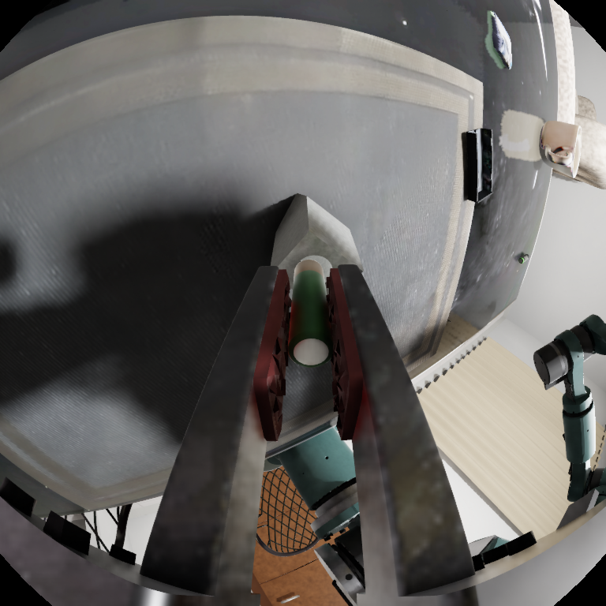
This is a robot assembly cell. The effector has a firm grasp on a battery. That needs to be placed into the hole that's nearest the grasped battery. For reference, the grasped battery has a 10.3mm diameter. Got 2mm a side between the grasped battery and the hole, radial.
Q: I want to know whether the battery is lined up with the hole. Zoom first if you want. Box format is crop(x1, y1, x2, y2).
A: crop(200, 220, 390, 410)
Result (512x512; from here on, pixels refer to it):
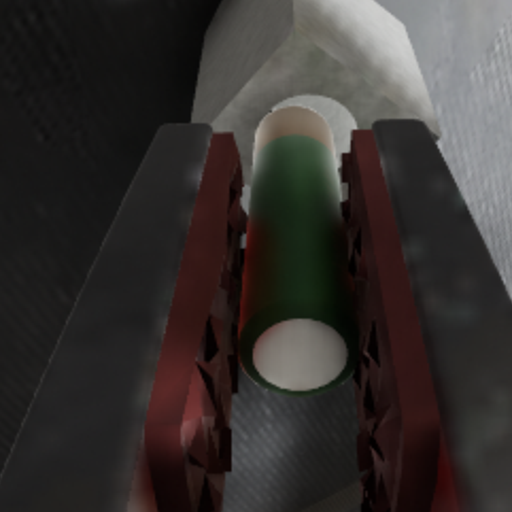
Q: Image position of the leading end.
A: (293, 136)
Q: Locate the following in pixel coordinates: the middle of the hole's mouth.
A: (308, 137)
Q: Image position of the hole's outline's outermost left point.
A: (258, 140)
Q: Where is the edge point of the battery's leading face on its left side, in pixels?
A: (256, 139)
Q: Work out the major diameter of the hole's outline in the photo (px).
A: 100
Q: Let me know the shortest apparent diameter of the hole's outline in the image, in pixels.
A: 82
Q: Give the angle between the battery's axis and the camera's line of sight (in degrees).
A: 23.4
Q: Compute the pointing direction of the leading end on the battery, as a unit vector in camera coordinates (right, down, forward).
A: [0.01, -0.50, 0.86]
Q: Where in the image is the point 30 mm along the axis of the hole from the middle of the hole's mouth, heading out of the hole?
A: (319, 291)
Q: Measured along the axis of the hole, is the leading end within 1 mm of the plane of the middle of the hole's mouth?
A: No
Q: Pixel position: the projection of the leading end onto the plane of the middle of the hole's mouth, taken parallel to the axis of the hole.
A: (292, 115)
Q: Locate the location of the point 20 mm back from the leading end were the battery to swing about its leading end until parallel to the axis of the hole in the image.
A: (298, 237)
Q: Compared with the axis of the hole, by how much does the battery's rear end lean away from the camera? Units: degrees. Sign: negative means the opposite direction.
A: -10.8
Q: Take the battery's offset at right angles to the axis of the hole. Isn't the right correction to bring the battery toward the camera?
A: No
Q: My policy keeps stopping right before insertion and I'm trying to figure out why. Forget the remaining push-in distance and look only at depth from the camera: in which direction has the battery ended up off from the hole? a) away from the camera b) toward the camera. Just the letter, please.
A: b
